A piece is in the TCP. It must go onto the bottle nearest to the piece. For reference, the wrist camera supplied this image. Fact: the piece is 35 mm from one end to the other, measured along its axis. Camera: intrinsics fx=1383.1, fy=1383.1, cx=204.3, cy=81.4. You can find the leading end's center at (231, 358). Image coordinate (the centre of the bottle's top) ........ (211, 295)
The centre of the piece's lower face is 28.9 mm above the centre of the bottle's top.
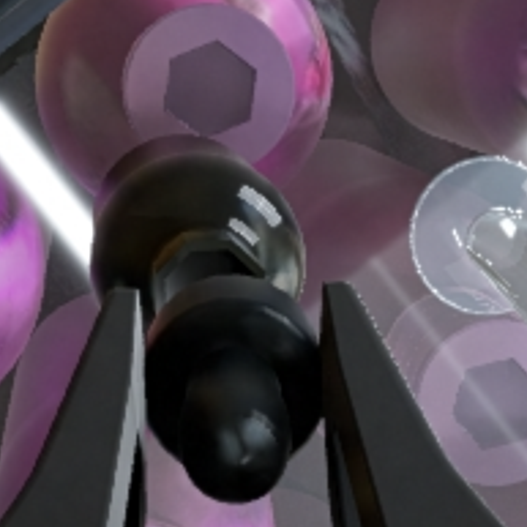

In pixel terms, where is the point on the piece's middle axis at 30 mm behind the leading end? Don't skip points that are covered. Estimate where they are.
(235, 448)

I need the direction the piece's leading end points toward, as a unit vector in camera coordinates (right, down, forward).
[0.01, -0.11, 0.99]

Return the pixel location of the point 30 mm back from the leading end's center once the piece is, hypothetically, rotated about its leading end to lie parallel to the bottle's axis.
(259, 429)

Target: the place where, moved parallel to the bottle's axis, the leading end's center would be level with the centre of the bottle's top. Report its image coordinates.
(212, 310)

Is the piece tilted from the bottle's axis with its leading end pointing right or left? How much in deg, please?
Right, 5°

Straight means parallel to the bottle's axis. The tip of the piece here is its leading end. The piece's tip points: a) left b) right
b

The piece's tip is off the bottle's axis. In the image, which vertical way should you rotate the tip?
Down

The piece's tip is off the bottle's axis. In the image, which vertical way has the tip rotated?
Up

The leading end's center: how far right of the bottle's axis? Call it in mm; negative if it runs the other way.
0.2

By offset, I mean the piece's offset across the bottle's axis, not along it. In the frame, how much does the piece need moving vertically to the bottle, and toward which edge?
2.2 mm, toward the top edge
